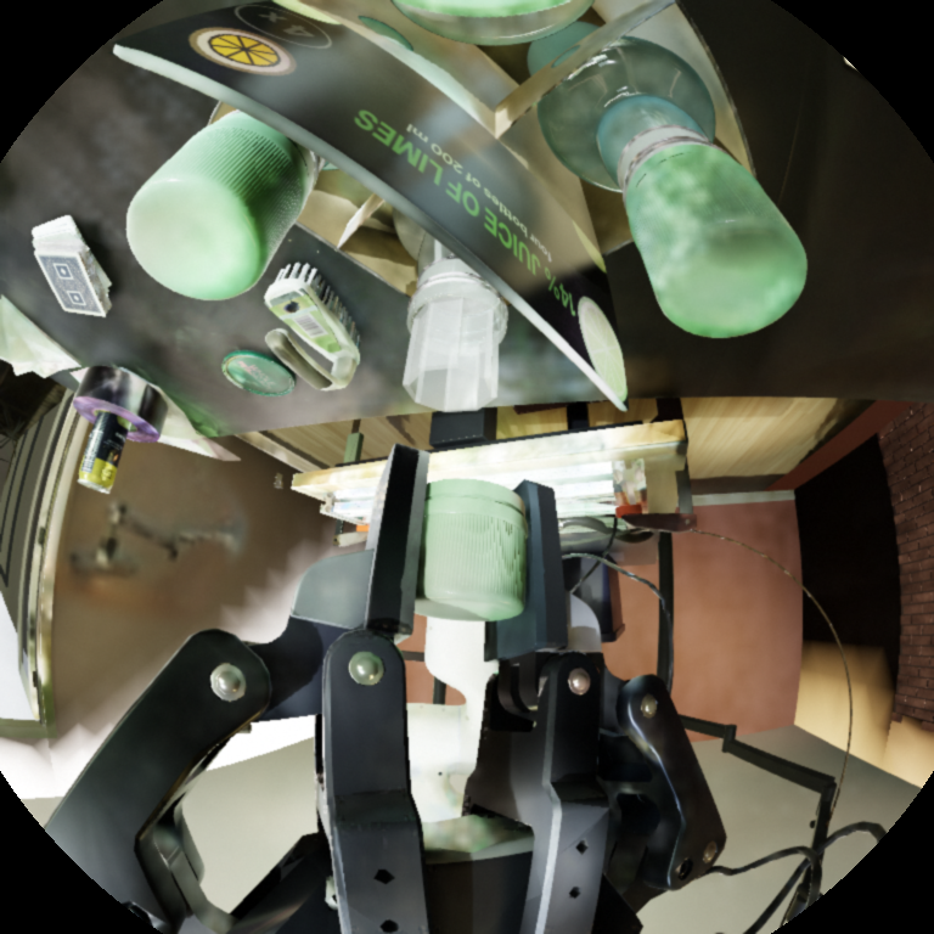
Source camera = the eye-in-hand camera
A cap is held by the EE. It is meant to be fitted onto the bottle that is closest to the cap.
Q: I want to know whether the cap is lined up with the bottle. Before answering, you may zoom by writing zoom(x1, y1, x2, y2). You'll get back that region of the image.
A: zoom(260, 330, 640, 710)
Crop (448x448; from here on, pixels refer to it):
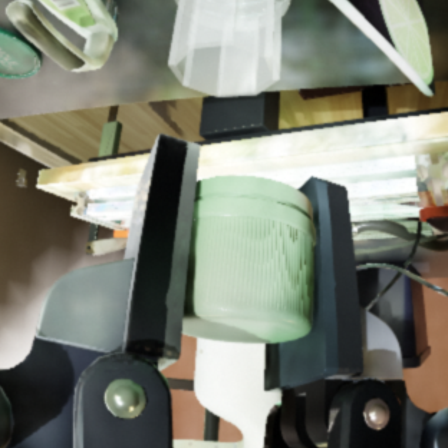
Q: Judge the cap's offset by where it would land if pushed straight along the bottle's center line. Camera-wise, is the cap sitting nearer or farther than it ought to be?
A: farther
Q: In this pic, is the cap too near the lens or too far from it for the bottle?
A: Too far
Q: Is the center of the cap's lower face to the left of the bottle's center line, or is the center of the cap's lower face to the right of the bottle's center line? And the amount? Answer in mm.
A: Right, 5 mm
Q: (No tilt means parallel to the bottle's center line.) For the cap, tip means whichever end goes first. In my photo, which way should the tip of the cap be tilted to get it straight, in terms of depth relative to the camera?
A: Toward the camera
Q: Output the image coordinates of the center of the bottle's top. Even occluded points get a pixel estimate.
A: (224, 71)
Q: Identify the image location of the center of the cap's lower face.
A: (244, 209)
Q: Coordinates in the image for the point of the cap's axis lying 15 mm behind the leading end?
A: (238, 287)
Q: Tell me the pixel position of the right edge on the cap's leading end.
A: (311, 214)
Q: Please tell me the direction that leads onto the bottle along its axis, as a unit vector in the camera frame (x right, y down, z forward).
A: [0.06, -0.94, 0.34]
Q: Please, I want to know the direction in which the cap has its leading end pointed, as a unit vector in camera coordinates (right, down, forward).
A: [0.06, -0.84, 0.54]
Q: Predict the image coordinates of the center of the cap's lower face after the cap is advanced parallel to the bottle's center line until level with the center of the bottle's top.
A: (251, 96)
